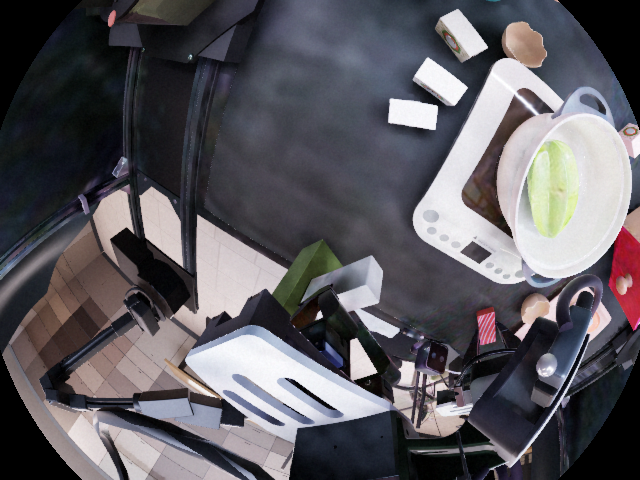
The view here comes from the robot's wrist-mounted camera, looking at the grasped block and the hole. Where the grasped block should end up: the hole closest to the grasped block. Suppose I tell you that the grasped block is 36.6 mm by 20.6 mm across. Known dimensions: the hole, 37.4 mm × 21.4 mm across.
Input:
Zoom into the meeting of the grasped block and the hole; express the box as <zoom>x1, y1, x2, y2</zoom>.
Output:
<zoom>250, 240, 380, 370</zoom>
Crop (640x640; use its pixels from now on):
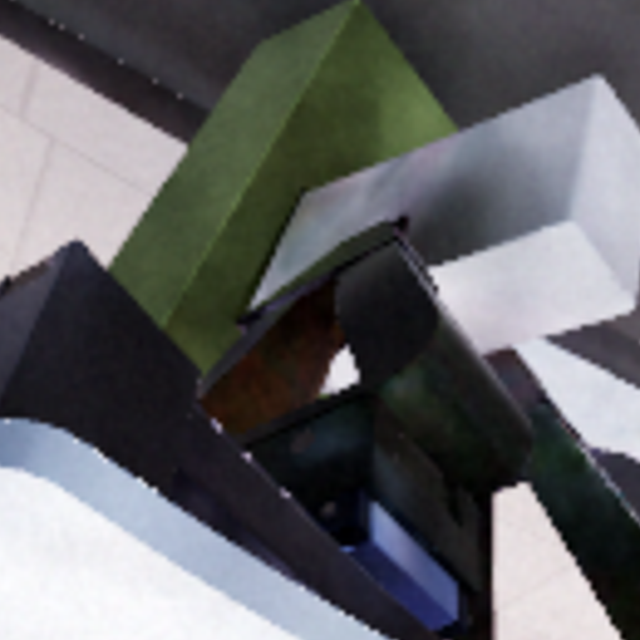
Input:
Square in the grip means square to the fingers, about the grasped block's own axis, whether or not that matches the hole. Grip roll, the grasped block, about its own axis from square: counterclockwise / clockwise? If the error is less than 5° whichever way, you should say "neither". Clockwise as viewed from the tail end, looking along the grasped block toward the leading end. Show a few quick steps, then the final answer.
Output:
Across its leading end, its midline runs from (270, 257) to (335, 327)
Square in the fingers, that would run from (270, 256) to (334, 329)
So it's rolled about 2° counterclockwise
Answer: neither
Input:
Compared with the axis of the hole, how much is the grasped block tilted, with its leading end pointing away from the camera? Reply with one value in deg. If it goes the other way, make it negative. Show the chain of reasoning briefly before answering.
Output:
If it were straight, the grasped block would be seen about 50° from end-on
It's seen about 50° from end-on
Its tail end leans 50 - 50 = 0°
Answer: 0
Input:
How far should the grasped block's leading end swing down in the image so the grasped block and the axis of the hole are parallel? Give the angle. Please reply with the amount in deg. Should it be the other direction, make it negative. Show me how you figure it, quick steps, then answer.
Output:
Leading end at (303, 293)
50 mm back along its center line: (524, 220)
If it were straight, that would be at (524, 226)
The difference has a component of 6.2 px up in the image
At about 5.97 px/mm, that's 6.2 / 5.97 = 1.0 mm
Its tail end leans asin(1.0 / 50) = 1° that way, so its leading end points down in the image
Answer: -1
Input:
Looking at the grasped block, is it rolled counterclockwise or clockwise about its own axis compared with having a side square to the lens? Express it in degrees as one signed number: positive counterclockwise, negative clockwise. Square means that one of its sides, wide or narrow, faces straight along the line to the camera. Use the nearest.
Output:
36
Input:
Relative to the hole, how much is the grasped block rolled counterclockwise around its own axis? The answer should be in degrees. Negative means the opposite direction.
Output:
2
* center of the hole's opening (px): (302, 287)
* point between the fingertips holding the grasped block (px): (426, 277)
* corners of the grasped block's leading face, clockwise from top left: (300, 193), (361, 262), (306, 399), (235, 328)
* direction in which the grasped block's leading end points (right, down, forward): [-0.75, 0.39, 0.53]
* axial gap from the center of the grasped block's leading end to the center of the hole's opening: 1.0 mm
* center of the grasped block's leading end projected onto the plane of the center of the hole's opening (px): (299, 294)
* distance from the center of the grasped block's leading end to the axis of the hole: 2.1 mm
